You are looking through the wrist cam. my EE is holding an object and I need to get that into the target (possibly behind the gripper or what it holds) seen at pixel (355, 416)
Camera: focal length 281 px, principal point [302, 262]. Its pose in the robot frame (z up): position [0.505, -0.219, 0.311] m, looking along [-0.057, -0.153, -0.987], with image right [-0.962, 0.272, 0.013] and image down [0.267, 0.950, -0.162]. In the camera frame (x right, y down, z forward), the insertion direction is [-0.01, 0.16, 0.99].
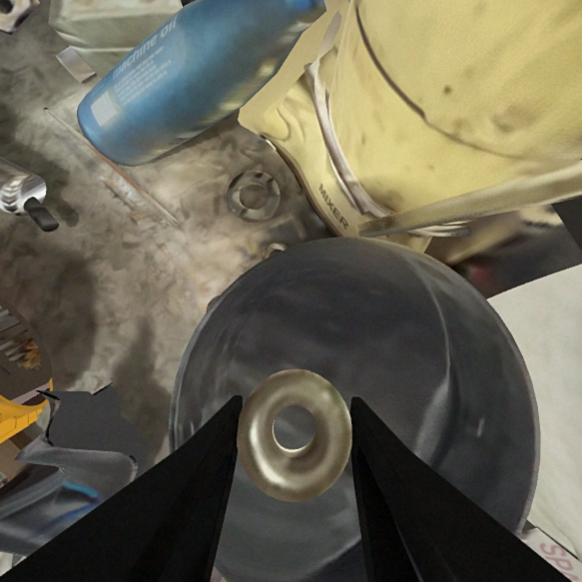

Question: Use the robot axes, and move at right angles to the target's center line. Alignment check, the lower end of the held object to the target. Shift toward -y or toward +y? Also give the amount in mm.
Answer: 8.4 mm +y

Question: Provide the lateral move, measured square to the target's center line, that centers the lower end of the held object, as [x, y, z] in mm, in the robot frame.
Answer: [-24.0, 8.4, 0.0]

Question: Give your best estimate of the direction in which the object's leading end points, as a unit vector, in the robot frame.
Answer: [0.06, 0.16, -0.98]

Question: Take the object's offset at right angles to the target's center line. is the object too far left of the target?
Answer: yes

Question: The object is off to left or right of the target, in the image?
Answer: Left

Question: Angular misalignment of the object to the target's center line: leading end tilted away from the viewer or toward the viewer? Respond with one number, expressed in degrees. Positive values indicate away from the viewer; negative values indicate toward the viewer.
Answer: 9.5

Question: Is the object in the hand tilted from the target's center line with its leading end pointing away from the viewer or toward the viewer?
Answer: Away

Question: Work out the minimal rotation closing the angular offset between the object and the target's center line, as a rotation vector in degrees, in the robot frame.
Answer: [-9, 3, 0]

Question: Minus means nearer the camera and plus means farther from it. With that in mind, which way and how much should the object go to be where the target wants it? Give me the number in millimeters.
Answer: +7.8 mm

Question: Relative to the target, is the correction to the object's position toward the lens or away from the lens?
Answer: Away from the lens
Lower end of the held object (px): [294, 424]
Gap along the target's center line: 12.3 mm
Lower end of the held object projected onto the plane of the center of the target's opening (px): [295, 413]
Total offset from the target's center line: 25.4 mm
